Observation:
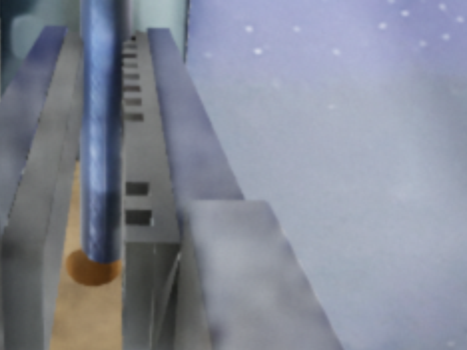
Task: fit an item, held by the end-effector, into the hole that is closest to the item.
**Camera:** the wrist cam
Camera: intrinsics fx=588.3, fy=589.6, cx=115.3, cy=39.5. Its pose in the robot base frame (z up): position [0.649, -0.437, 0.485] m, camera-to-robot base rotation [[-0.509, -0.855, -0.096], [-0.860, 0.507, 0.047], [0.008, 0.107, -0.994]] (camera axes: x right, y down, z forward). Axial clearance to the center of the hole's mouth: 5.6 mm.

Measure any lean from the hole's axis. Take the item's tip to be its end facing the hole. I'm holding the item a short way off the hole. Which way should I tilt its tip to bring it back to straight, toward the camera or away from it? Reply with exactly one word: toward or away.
toward
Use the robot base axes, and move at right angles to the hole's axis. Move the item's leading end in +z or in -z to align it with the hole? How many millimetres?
-z, 4.7 mm
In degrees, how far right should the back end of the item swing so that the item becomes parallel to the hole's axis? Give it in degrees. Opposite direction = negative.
0
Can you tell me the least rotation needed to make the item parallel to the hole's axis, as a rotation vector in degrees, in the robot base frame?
[2, 3, 0]
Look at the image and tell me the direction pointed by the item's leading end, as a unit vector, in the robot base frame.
[-0.85, 0.52, -0.06]
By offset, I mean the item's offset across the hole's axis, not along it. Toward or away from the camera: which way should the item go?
Away from the camera
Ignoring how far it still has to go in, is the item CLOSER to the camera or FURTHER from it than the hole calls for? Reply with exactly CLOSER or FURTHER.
CLOSER
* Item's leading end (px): (105,246)
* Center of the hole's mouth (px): (94,265)
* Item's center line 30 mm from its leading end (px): (107,65)
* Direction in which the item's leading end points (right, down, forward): [-0.01, 0.99, 0.17]
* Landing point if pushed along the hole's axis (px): (104,279)
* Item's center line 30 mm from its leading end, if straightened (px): (108,63)
